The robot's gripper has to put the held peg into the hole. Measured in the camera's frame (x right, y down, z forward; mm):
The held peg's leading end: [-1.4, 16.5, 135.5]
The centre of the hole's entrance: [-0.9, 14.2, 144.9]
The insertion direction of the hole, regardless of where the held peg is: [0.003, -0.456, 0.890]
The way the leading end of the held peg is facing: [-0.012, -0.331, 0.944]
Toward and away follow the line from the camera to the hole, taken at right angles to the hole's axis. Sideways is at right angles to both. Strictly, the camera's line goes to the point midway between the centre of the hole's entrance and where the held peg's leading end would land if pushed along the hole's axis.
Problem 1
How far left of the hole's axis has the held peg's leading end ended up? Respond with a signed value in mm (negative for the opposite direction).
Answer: 0.5
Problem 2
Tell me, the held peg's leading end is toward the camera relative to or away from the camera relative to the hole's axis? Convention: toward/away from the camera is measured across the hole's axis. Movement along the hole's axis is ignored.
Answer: Toward
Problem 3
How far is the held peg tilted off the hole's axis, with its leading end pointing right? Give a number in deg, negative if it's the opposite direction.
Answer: -1
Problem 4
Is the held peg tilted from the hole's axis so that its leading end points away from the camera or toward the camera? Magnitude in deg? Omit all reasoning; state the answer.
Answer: Away, 8 degrees
